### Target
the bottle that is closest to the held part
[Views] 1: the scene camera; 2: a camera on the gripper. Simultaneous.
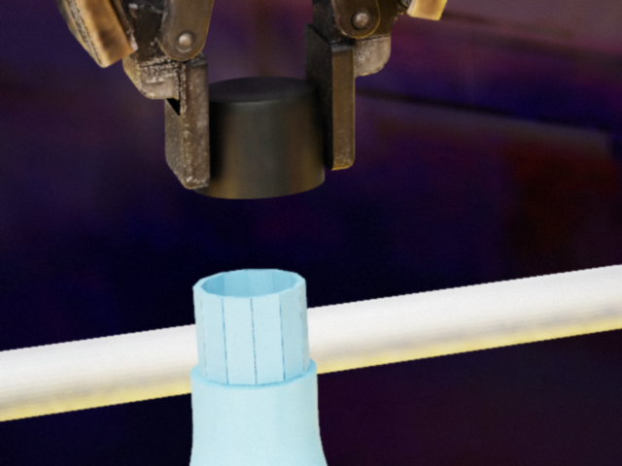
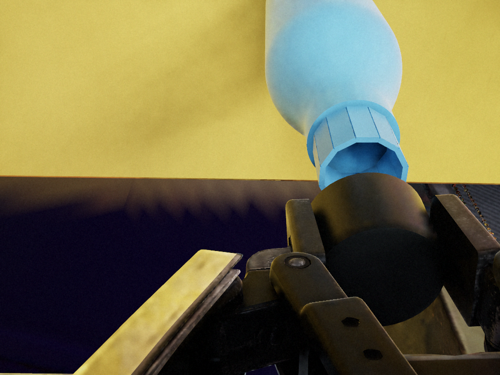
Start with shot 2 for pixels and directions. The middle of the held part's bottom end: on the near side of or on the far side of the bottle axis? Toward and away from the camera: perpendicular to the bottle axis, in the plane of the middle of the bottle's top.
near side
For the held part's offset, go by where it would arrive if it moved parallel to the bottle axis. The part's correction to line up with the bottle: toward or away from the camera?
Away
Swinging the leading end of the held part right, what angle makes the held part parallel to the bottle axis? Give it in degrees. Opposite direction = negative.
+1
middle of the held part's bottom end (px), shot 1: [258, 183]
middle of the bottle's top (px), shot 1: [249, 283]
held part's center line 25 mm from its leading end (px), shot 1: [252, 96]
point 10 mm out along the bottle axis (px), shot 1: [247, 249]
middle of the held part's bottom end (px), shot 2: [363, 223]
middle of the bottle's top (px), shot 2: [363, 176]
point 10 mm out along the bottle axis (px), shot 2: [368, 191]
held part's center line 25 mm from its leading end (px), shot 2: [379, 276]
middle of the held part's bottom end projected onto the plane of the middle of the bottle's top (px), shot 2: [350, 175]
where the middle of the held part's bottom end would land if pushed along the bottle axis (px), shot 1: [264, 281]
